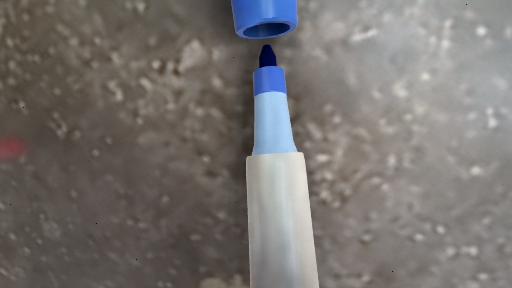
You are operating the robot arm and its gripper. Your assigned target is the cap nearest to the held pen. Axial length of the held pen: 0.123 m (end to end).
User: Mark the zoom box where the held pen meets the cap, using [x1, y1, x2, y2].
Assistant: [180, 0, 350, 170]
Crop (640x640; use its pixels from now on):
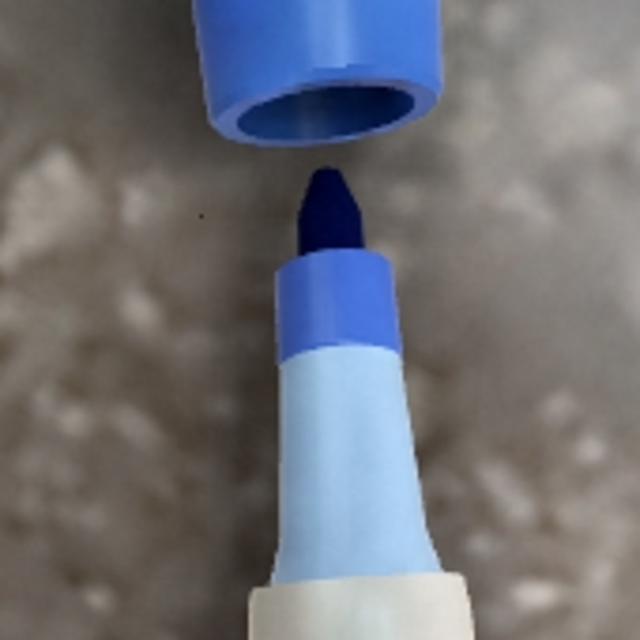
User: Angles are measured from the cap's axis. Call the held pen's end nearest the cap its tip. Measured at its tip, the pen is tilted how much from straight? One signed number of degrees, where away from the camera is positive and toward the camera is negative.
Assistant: +16°
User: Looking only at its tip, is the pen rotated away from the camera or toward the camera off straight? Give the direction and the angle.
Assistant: Away from the camera, 16°
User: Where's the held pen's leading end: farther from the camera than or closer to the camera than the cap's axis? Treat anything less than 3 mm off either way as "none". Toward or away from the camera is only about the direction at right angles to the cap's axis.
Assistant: none
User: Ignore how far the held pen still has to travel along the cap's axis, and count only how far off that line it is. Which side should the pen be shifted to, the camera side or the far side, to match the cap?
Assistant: The camera side, 1.8 mm.
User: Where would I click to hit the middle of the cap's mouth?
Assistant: (325, 115)
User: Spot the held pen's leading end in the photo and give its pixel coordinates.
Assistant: (325, 170)
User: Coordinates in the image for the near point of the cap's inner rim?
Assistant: (323, 87)
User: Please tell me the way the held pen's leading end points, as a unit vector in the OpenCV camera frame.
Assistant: [-0.07, -0.99, 0.11]
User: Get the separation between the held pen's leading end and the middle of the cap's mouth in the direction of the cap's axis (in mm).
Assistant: 2.9 mm
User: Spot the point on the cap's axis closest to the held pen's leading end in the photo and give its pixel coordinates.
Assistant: (329, 164)
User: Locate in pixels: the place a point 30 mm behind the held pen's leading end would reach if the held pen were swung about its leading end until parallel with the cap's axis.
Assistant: (364, 610)
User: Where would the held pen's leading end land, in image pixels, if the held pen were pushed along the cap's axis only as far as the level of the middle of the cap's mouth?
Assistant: (321, 123)
